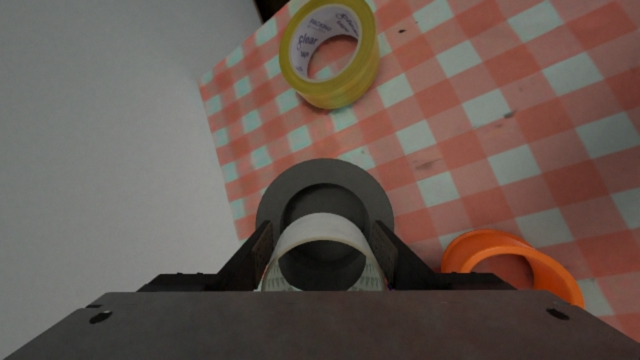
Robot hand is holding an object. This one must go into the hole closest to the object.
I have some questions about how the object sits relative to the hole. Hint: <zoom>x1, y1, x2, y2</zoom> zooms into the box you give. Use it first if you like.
<zoom>180, 120, 420, 360</zoom>
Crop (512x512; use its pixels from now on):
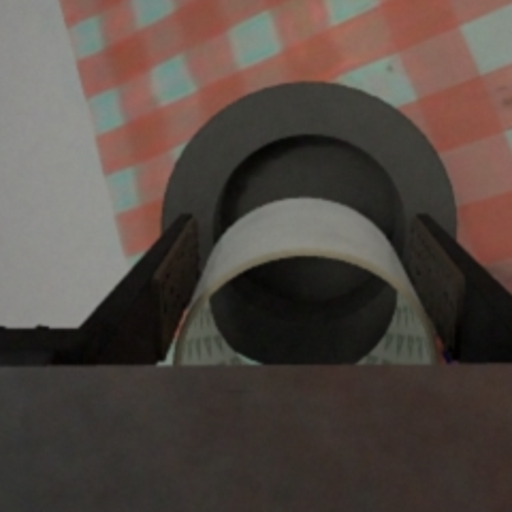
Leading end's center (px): (303, 294)
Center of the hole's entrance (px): (309, 230)
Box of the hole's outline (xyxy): [212, 134, 406, 323]
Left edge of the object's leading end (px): (202, 300)
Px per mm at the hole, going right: 2.3
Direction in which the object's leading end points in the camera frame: [-0.01, -0.17, 0.99]
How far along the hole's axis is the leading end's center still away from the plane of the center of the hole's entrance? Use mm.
Can't tell exactly from this far: about 1 to 21 mm. A closer look would settle it.
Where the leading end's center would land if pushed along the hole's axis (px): (302, 276)
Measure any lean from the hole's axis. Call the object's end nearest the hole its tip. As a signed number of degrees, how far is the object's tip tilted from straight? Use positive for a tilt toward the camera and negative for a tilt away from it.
+5°
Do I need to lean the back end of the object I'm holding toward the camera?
Yes.
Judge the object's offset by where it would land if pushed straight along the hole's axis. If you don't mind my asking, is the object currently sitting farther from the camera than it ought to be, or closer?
farther
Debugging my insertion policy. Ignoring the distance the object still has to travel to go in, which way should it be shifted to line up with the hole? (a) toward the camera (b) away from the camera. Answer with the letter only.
a
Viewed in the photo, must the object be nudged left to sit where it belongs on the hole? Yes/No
No
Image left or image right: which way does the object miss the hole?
Image left
